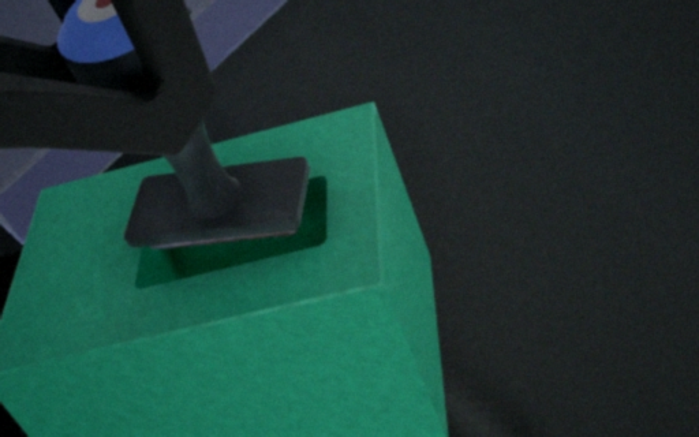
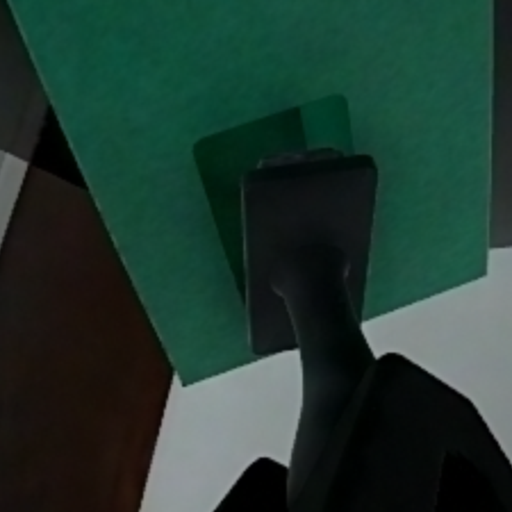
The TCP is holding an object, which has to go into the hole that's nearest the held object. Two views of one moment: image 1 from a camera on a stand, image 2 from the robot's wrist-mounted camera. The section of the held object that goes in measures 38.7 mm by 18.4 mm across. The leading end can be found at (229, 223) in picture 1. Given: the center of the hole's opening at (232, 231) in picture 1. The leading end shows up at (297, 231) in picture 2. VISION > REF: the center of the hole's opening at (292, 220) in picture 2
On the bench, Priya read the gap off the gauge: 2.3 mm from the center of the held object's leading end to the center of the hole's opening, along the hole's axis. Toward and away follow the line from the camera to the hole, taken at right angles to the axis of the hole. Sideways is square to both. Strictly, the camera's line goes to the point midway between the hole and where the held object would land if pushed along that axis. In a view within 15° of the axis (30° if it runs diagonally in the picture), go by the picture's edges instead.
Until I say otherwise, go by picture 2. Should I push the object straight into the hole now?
No. Swing the object's tail end 6° right, pivoting on its leading end. Twist it 9° counterclockwise, as seen from its tail end. Then guide it straight in.
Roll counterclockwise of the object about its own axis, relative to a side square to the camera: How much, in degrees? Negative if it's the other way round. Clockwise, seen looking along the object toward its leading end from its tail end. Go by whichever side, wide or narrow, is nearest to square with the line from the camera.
-12
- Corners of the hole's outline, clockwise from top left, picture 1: (147, 219), (327, 174), (326, 243), (133, 290)
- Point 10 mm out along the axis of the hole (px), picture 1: (214, 197)
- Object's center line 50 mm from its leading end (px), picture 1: (130, 46)
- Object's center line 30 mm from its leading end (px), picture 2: (346, 393)
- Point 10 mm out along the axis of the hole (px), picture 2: (313, 266)
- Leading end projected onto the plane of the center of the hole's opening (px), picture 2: (292, 221)
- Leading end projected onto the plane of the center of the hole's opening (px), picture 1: (232, 230)
